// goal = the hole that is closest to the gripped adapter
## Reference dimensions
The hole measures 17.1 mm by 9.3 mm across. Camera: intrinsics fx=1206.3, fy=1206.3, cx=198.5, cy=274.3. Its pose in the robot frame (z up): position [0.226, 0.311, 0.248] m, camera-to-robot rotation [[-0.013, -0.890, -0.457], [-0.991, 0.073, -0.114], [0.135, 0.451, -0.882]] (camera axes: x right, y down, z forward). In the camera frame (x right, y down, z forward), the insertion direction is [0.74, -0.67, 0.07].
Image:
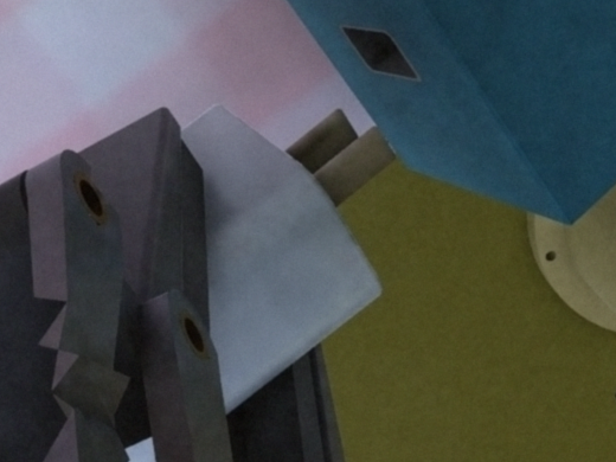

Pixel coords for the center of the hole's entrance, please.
(378, 52)
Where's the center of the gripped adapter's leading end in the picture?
(369, 131)
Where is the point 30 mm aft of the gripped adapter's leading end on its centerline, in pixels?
(220, 243)
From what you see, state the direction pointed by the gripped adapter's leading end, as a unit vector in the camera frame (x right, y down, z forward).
[0.80, -0.60, 0.04]
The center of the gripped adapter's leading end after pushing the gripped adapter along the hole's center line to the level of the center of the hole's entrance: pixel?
(413, 91)
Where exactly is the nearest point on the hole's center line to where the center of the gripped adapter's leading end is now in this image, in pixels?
(334, 92)
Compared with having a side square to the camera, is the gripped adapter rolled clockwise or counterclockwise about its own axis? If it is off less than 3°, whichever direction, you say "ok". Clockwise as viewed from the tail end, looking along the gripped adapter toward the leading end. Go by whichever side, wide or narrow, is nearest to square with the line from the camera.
clockwise
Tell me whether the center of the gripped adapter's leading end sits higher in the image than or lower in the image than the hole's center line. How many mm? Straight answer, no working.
lower, 8 mm
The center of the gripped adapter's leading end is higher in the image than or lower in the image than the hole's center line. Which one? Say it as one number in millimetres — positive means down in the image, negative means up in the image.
8
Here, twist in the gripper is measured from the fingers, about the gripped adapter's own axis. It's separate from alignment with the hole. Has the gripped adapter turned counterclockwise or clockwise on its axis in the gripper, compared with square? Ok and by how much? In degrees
counterclockwise, 3°
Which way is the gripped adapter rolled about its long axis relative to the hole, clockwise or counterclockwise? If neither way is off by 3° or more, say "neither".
clockwise
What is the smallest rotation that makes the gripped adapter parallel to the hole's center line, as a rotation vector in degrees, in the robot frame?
[4, 1, 4]
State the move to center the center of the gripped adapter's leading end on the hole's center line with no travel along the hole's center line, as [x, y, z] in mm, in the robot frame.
[5.7, 5.1, -3.5]
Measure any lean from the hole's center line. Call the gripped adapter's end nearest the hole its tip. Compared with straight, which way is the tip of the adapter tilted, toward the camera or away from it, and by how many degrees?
Toward the camera, 2°
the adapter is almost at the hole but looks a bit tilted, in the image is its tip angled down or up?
its tip is angled down.
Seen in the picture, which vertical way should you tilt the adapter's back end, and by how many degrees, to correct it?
Down, 5°
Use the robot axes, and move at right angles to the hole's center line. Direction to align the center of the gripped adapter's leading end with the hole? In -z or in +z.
-z
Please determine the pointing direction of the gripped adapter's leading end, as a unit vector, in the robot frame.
[0.51, -0.84, -0.20]
